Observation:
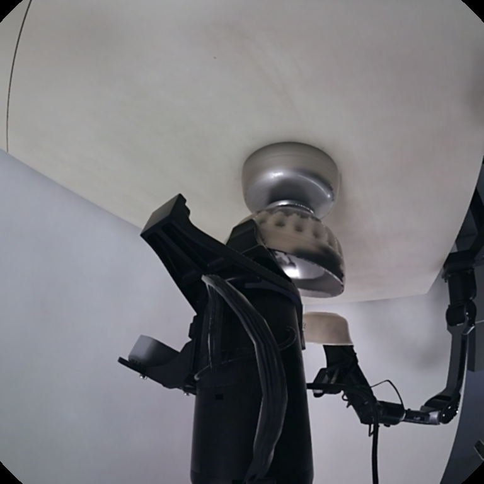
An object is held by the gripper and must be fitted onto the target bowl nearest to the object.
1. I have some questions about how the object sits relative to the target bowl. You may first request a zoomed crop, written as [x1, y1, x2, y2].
[230, 160, 360, 290]
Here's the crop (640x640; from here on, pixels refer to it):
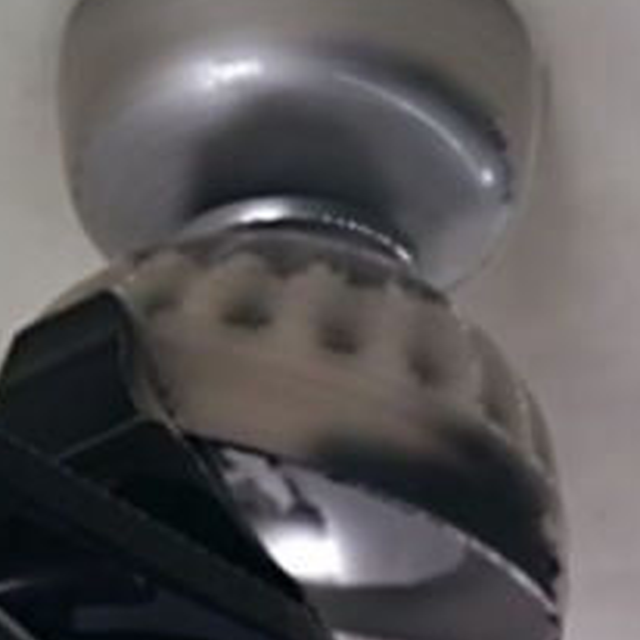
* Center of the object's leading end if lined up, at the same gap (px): (291, 346)
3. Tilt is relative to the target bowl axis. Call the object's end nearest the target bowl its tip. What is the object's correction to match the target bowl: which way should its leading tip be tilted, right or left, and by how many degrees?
Left, 13 degrees
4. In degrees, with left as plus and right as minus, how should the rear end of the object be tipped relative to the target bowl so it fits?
-13°
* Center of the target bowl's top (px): (293, 288)
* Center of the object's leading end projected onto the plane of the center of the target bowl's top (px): (324, 253)
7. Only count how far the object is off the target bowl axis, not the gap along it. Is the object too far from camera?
No
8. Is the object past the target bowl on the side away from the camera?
No
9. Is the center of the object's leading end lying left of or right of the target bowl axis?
Right
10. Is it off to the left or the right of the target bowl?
right
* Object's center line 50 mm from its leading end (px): (266, 505)
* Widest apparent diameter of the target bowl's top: 252 px
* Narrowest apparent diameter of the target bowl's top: 130 px
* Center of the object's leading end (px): (324, 313)
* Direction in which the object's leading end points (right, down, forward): [0.35, -0.87, 0.36]
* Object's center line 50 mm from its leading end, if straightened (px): (318, 514)
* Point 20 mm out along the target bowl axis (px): (291, 357)
